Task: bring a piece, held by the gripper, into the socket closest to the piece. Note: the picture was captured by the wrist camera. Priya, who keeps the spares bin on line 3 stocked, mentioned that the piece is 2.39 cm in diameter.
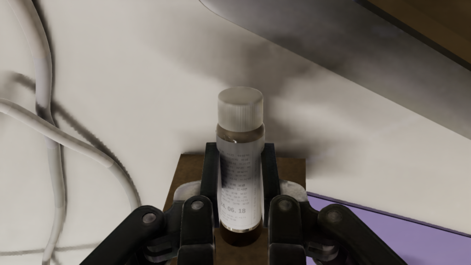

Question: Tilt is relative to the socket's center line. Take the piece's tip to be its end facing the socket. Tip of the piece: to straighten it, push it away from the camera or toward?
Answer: Away
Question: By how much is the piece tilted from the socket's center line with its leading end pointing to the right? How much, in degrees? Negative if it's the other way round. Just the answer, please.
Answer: -7
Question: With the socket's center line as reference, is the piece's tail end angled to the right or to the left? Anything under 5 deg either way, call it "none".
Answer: right
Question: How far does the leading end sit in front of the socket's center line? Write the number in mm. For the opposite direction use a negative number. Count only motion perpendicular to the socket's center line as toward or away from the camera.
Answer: -1.8
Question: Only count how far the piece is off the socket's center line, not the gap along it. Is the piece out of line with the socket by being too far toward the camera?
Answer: No
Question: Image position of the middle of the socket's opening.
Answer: (240, 225)
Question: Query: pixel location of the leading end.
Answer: (240, 218)
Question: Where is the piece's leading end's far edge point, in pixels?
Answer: (237, 204)
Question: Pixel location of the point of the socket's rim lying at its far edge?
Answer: (237, 207)
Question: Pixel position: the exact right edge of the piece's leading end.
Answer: (260, 216)
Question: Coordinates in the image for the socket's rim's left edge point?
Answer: (219, 230)
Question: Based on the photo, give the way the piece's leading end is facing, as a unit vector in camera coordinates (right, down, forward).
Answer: [0.01, 0.86, 0.51]
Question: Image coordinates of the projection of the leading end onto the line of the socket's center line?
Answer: (239, 221)
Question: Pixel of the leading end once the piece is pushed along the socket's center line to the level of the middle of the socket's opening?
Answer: (241, 223)
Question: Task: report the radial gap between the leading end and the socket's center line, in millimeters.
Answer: 1.9 mm
